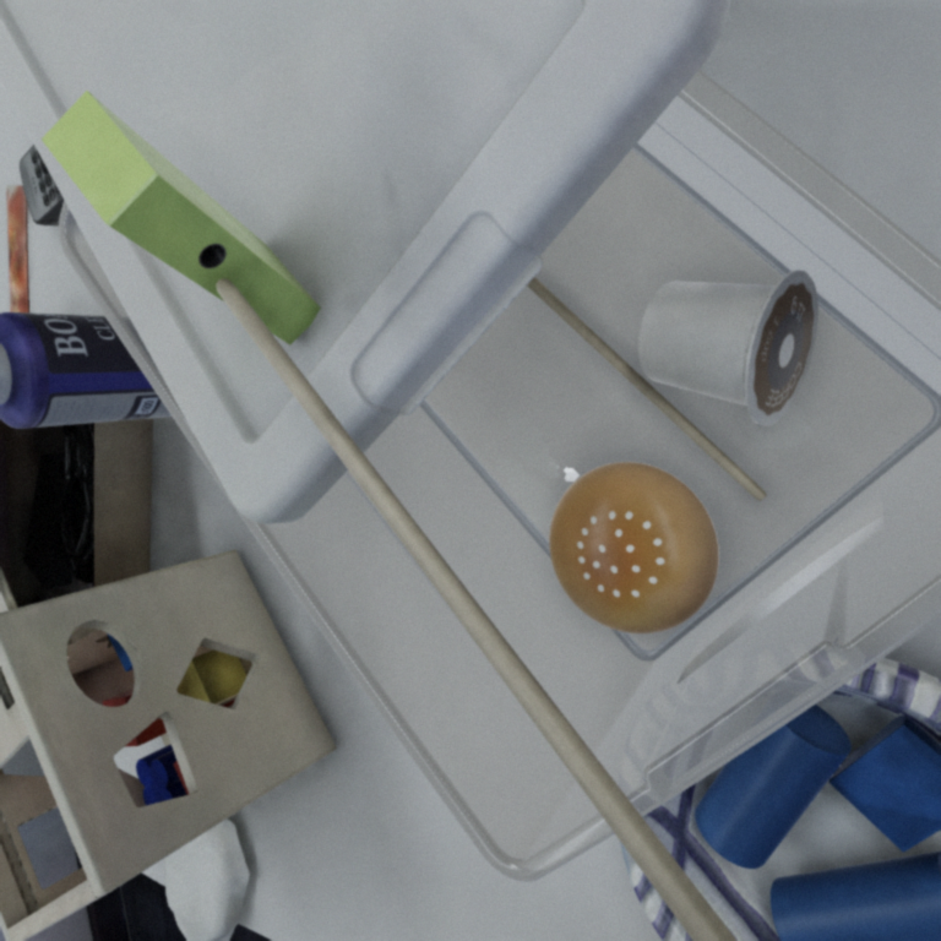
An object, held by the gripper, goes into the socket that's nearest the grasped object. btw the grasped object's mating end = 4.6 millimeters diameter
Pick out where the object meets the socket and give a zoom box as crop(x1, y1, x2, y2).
crop(160, 220, 290, 350)
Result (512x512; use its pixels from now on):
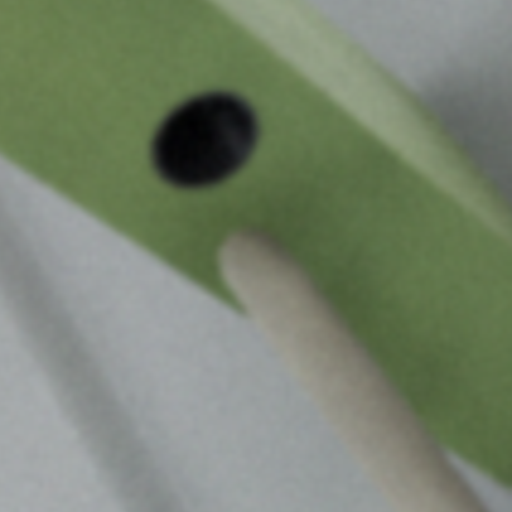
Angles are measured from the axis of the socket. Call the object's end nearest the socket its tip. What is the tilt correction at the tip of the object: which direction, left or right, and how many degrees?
Left, 2°
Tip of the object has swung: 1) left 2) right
2
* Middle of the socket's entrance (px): (205, 140)
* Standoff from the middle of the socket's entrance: 1.5 mm
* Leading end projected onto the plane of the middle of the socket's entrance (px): (231, 233)
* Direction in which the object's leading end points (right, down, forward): [-0.59, -0.72, 0.36]
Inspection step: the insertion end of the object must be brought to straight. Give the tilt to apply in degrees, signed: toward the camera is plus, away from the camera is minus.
2°
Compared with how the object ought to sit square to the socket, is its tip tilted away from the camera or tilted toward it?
Away from the camera
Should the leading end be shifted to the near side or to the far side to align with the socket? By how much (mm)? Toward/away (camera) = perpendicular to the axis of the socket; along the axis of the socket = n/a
Near side, 7.5 mm
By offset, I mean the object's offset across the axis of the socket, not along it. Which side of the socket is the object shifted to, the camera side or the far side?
The far side, 7.5 mm.
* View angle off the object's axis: 46°
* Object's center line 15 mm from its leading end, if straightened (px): (367, 399)
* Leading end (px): (243, 248)
